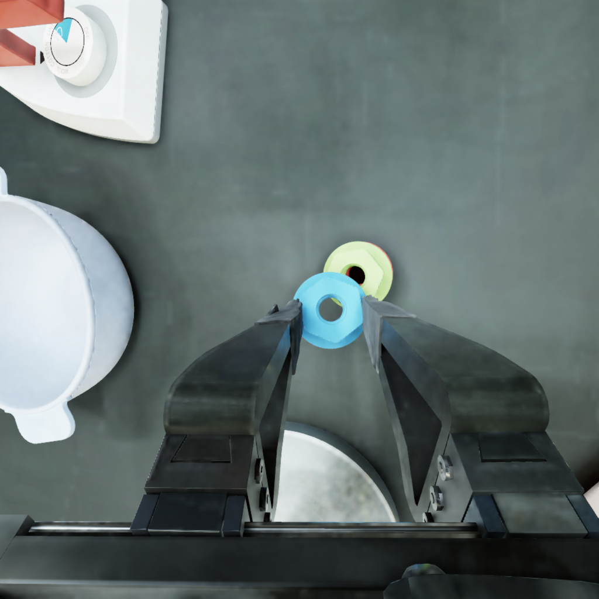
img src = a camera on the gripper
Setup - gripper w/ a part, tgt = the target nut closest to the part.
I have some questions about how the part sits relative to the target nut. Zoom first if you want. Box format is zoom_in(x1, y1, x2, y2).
zoom_in(260, 210, 440, 390)
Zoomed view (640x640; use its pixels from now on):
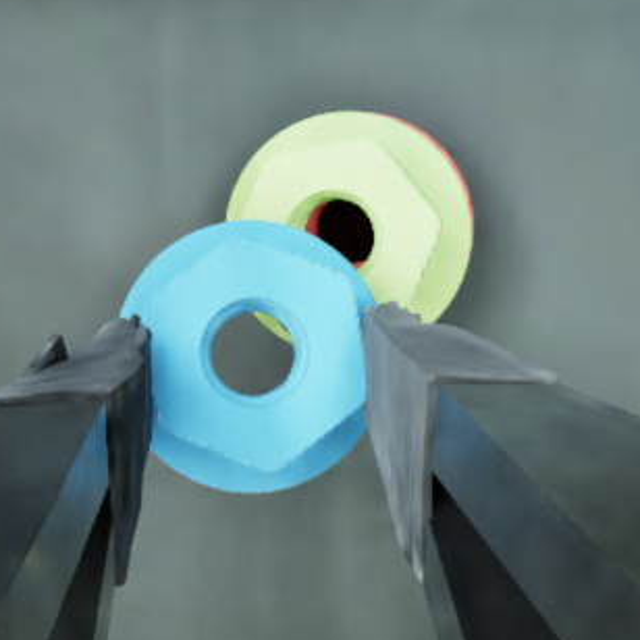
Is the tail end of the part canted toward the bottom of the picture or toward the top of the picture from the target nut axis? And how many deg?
10 degrees up
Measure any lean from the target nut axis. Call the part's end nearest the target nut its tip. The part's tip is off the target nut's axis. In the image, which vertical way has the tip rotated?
Down
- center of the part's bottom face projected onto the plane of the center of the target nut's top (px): [264, 346]
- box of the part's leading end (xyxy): [114, 221, 385, 492]
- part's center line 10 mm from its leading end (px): [253, 353]
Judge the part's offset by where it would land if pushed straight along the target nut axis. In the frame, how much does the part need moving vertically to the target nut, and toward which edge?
14.4 mm, toward the top edge
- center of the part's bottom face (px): [249, 355]
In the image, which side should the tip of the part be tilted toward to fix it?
Right
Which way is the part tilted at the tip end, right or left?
Left
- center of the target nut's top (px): [332, 239]
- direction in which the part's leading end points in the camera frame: [0.04, 0.06, 1.00]
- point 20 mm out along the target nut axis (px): [306, 246]
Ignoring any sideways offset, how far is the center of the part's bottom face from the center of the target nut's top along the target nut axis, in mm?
Unclear when looking along the axis: roughly 3 to 20 mm. A look from the side would help.
